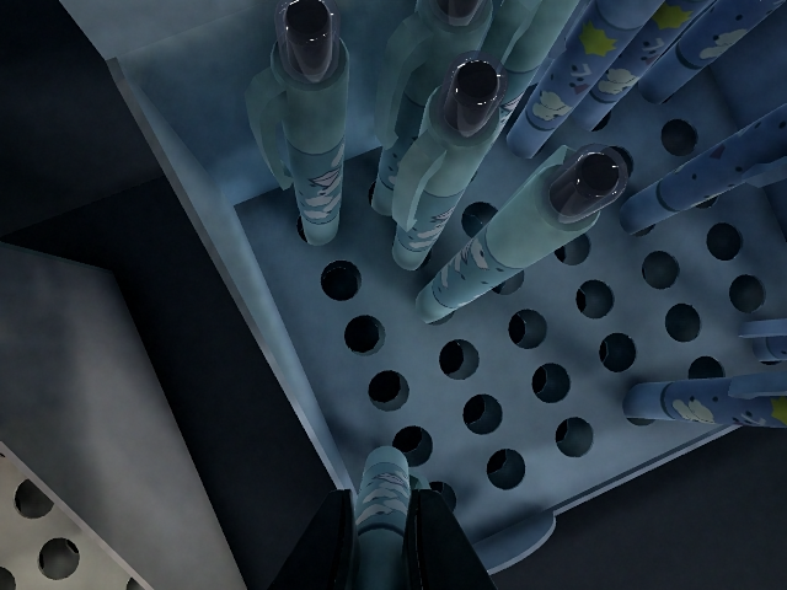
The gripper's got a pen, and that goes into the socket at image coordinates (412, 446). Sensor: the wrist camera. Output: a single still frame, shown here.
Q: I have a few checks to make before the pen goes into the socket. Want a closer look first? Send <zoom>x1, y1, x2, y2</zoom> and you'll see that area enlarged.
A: <zoom>300, 380, 460, 540</zoom>
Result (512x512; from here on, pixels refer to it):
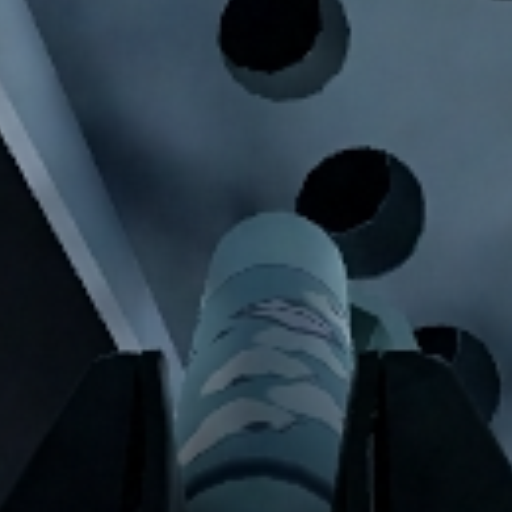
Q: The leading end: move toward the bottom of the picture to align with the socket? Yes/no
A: No
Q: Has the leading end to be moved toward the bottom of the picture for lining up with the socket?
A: No
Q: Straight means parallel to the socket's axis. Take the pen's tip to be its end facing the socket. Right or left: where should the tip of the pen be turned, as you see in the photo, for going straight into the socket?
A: left
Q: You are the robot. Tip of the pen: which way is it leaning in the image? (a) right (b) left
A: a
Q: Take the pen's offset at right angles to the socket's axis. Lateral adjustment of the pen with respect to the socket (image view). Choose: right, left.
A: Right
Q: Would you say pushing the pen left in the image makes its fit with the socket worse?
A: Yes
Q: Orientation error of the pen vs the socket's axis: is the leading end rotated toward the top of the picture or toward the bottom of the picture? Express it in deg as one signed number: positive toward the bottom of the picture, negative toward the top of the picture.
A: +2
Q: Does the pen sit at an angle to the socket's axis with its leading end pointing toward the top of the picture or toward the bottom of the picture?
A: Down
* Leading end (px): (278, 255)
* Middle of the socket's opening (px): (360, 213)
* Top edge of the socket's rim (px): (360, 146)
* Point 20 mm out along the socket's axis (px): (387, 259)
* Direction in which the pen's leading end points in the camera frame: [0.00, 0.07, 1.00]
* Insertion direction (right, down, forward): [-0.08, 0.04, 1.00]
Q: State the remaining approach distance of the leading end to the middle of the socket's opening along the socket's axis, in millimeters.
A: Hard to tell when looking along the axis: roughly 0 to 8 mm. A look from the side would settle it.
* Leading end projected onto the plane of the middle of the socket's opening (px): (277, 252)
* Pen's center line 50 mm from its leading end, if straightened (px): (330, 410)
